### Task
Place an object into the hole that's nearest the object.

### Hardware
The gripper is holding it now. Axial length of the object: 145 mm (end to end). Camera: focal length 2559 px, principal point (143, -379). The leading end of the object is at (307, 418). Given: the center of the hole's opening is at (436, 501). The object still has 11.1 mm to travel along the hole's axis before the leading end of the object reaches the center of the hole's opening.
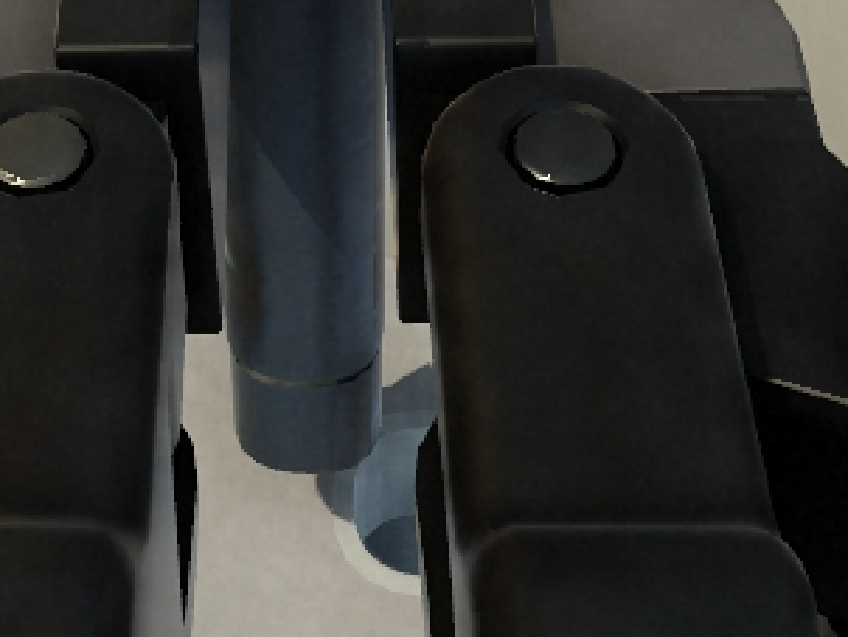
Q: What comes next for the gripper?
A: Tilt the object's rear end 2.6° toward the camera, pivoting on its leading end. Move the object 9.5 mm right. Then slide it straight in.
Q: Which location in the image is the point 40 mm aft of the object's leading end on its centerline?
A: (297, 41)
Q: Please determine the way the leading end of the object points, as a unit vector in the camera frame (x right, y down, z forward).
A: [0.05, 0.79, 0.61]
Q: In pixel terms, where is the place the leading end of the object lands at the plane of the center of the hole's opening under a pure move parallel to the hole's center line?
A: (310, 499)
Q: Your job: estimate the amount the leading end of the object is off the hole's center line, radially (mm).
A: 9.5 mm
